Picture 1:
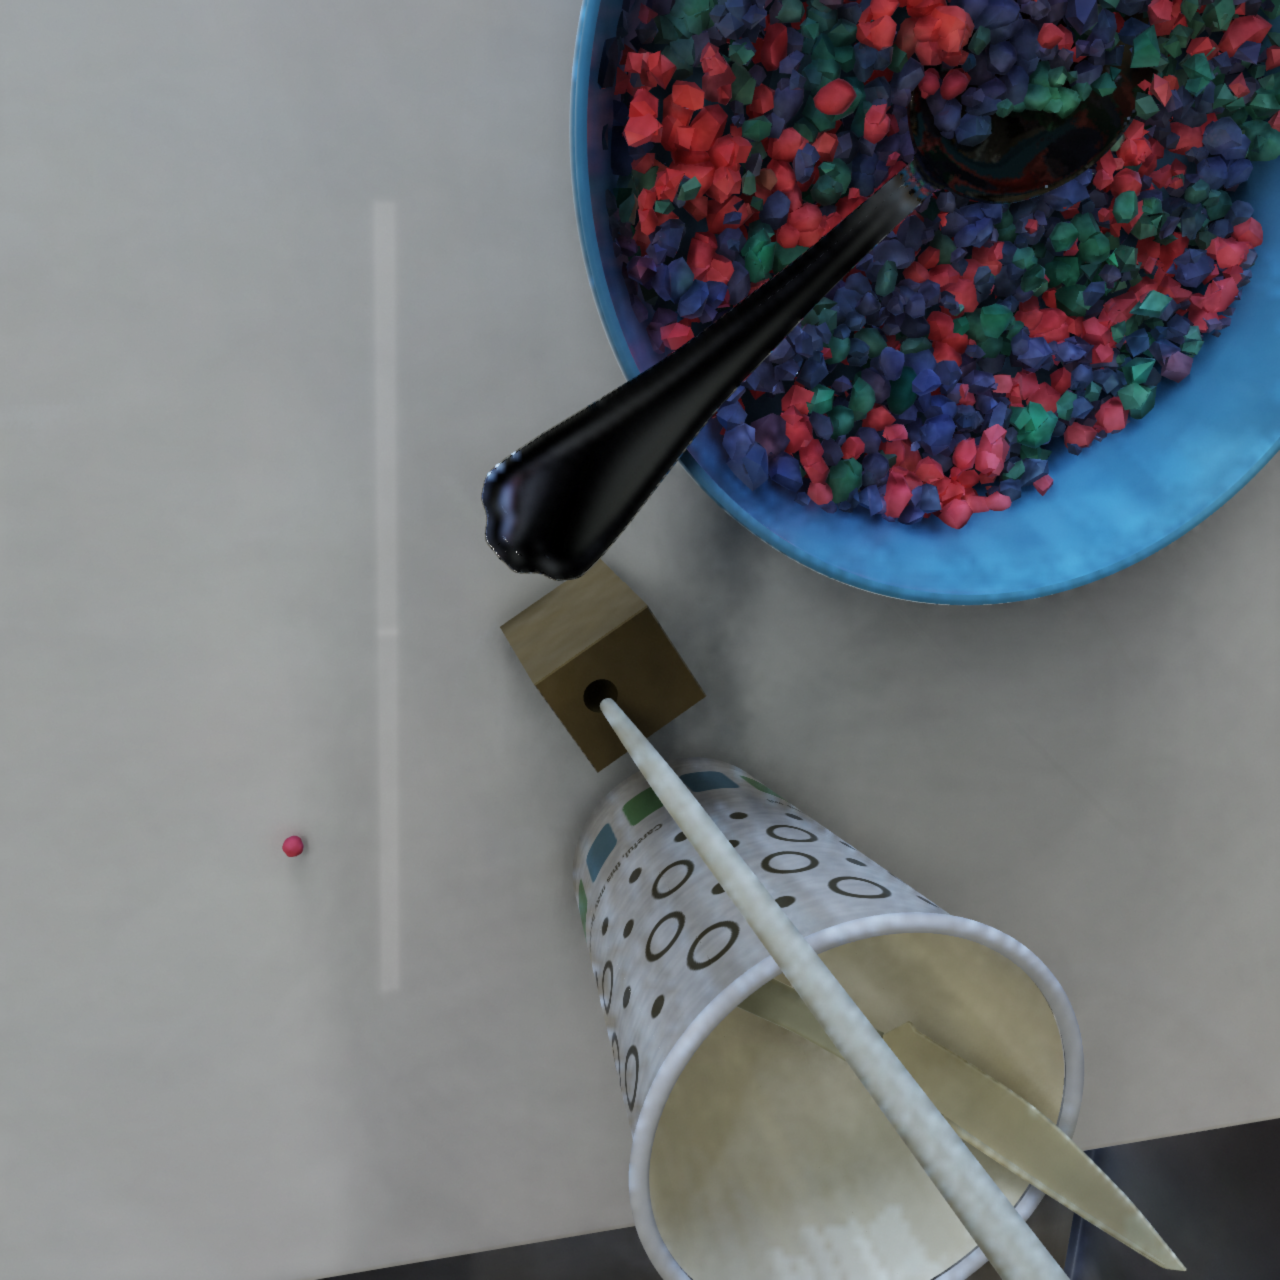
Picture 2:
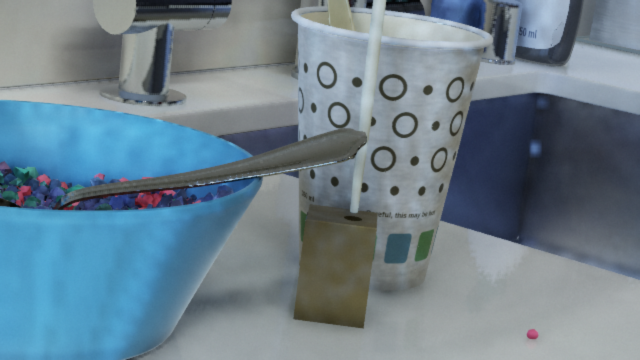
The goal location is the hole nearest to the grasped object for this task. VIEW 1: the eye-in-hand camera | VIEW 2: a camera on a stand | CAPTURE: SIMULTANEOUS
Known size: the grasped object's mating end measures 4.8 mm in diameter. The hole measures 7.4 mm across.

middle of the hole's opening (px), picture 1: (600, 695)
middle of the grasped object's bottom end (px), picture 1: (606, 704)
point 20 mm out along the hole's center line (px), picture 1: (625, 729)
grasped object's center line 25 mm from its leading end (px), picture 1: (639, 749)
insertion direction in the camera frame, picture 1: [-0.27, -0.29, 0.92]
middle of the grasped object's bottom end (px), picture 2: (353, 212)
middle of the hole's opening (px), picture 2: (353, 218)
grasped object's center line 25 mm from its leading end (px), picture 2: (361, 152)
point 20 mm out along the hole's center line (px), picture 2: (359, 170)
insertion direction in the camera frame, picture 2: [-0.12, 0.97, 0.23]
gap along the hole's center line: 2.2 mm
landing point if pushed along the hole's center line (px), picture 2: (353, 217)
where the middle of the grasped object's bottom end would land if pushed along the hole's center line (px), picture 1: (604, 701)
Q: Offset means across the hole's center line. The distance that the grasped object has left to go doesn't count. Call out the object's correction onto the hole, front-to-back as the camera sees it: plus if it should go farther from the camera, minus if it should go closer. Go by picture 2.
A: -1.5 mm
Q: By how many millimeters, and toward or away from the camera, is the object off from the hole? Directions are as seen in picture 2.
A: 1.5 mm away from the camera.
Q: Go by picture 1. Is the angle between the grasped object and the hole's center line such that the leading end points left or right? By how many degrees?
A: 0.4° left
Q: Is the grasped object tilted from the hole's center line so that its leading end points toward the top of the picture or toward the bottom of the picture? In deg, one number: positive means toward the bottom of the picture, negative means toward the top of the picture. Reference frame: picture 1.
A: 0.0
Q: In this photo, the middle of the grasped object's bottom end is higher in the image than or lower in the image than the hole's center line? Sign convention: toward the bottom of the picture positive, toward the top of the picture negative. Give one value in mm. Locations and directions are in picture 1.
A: 1.3
